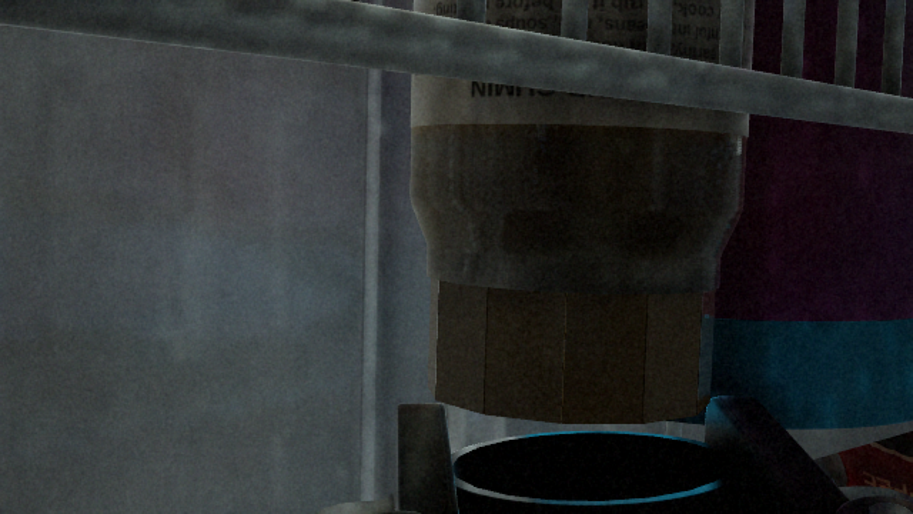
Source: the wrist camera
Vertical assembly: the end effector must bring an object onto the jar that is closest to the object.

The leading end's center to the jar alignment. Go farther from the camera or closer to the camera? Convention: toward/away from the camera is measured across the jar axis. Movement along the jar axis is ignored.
Closer

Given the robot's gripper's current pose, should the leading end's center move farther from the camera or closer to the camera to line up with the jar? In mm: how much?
8.5 mm closer

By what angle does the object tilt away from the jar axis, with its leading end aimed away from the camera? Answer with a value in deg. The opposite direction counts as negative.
+1

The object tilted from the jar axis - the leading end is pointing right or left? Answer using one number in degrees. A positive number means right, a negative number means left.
-4

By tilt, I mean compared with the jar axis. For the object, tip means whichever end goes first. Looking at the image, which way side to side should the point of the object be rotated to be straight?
Right

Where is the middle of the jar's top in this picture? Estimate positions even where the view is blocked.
(567, 395)

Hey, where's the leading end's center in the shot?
(588, 462)

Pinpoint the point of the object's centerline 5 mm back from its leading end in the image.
(589, 497)

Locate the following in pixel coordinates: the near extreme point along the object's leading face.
(588, 506)

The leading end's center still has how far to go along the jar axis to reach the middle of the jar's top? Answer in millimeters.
11.3 mm

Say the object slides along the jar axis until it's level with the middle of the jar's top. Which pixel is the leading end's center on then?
(591, 385)

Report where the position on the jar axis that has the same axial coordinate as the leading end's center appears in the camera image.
(564, 477)

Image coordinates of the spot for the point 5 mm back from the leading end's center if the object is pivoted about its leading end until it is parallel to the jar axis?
(586, 496)
